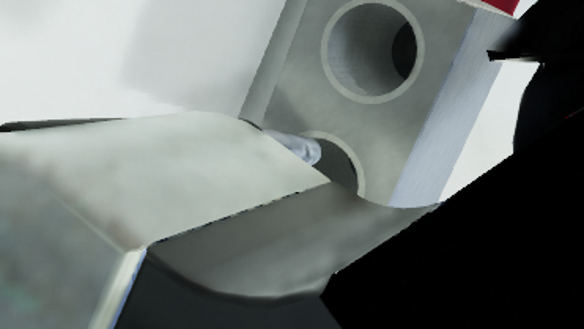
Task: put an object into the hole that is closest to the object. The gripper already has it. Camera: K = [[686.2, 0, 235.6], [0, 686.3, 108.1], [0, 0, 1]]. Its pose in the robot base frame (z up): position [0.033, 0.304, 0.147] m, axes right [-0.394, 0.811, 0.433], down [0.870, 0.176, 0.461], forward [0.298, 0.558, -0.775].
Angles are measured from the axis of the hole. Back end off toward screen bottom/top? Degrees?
Toward screen top, 5°
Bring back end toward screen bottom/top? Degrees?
Toward screen bottom, 5°
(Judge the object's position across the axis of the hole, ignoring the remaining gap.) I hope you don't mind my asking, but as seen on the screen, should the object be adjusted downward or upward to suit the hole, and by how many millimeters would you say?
Downward, 4.9 mm
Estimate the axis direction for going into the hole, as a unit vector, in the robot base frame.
[0.00, 0.88, -0.48]
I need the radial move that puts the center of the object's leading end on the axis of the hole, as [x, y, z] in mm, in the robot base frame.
[4.0, 1.4, 2.6]
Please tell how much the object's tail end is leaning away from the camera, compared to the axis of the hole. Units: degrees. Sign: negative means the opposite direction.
+4
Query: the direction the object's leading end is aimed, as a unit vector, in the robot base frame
[0.01, 0.93, -0.37]
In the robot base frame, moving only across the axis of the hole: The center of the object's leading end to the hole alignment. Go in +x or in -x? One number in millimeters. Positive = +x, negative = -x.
+4.0
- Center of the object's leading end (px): (309, 151)
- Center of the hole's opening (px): (316, 181)
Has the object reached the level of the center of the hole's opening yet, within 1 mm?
Yes
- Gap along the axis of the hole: 0.8 mm
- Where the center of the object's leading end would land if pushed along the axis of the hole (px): (311, 151)
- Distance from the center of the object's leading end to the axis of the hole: 5.0 mm
